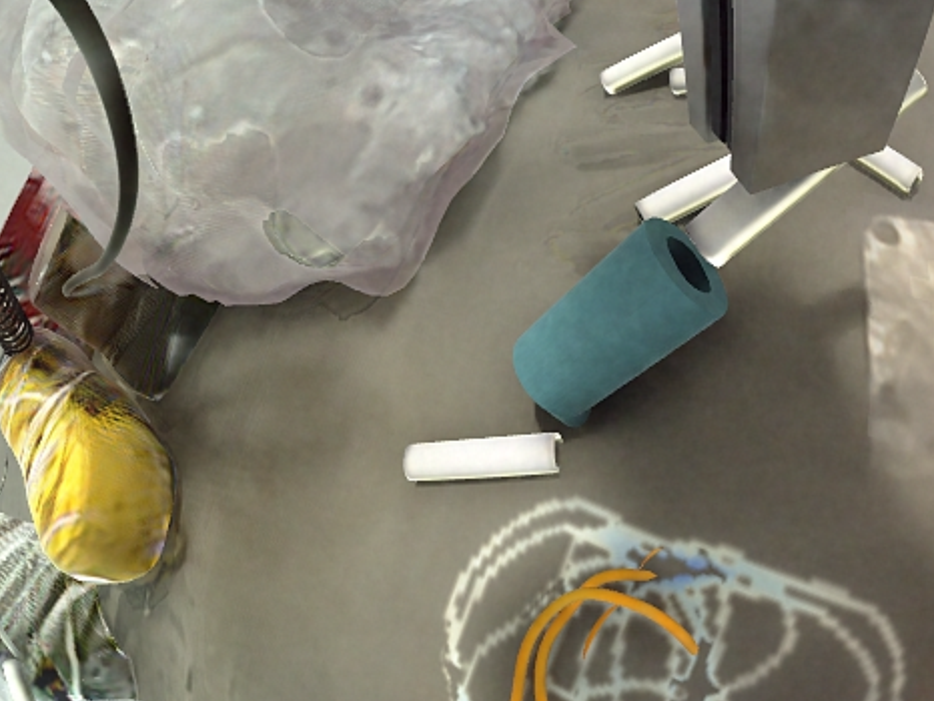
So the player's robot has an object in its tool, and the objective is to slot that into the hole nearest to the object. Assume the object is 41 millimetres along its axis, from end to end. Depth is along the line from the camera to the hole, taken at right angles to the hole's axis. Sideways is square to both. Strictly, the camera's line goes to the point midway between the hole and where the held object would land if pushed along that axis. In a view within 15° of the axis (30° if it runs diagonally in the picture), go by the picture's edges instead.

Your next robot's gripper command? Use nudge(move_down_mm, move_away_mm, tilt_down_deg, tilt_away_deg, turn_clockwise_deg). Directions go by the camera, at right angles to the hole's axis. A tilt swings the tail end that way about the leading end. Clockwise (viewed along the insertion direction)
nudge(0.8, 1.3, 1, -8, 0)
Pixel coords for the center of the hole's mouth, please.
(688, 264)
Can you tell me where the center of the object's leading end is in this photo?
(700, 247)
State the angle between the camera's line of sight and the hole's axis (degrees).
69
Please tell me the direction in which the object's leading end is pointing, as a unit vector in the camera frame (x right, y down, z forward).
[-0.63, 0.53, 0.56]
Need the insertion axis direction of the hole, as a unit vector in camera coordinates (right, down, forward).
[-0.58, 0.47, 0.67]
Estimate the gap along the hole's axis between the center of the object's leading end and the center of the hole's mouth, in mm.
3.5
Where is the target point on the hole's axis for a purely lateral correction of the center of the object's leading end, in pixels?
(706, 250)
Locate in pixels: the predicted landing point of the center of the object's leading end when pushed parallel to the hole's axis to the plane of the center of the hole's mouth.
(683, 262)
